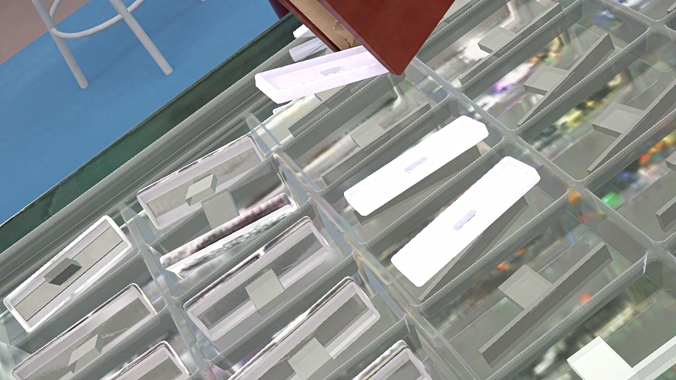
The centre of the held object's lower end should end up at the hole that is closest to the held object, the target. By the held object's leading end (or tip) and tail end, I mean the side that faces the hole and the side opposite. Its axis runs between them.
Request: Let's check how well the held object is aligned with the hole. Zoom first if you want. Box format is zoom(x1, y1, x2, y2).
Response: zoom(150, 0, 520, 370)
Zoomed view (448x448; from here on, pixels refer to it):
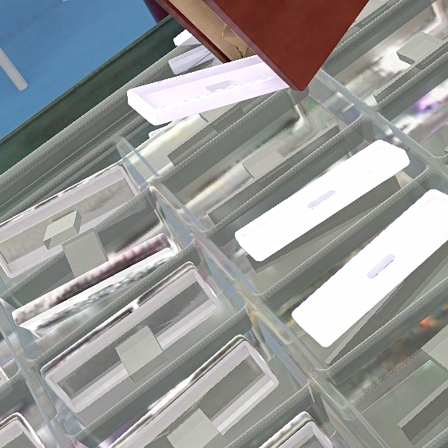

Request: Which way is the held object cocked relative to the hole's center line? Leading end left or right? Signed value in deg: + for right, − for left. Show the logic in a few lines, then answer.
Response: Leading end at (221, 92)
10 mm back along its center line: (219, 45)
If it were straight, that would be at (200, 56)
The difference has a component of 21.2 px right
At about 5.21 px/mm, that's 21.2 / 5.21 = 4.1 mm
Its tail end leans asin(4.1 / 10) = 24° that way, so its leading end points left
Answer: -24

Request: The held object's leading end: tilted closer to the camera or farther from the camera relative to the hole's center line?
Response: Closer

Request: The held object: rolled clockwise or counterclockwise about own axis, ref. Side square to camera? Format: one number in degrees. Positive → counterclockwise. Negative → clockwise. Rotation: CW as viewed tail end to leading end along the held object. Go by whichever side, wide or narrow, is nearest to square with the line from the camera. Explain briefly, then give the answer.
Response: Across its leading end, its midline runs from (139, 115) to (297, 71)
Square to the camera, that would run from (130, 97) to (311, 88)
So it's rolled about 28° counterclockwise
Answer: 28

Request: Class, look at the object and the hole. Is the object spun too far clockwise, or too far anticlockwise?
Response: anticlockwise

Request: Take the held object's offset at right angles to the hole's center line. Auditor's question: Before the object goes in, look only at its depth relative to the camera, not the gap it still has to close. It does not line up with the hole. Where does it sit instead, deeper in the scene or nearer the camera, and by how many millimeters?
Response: Nearer the camera, 1.8 mm

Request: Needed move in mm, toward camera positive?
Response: -1.8 mm

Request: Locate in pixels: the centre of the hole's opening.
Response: (258, 148)

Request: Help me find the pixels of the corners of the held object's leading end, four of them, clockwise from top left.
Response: (126, 104), (281, 61), (313, 81), (153, 127)

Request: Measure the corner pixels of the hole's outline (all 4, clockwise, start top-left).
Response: (160, 182), (309, 71), (362, 113), (202, 232)

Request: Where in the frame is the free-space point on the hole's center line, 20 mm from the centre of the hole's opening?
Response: (221, 81)

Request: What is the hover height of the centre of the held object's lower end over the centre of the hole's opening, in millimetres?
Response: 18.9 mm

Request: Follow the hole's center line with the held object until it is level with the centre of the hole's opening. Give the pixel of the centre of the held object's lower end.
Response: (257, 155)

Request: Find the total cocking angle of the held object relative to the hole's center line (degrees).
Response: 26 degrees

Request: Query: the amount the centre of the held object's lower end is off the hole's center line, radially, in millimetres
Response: 2.0 mm
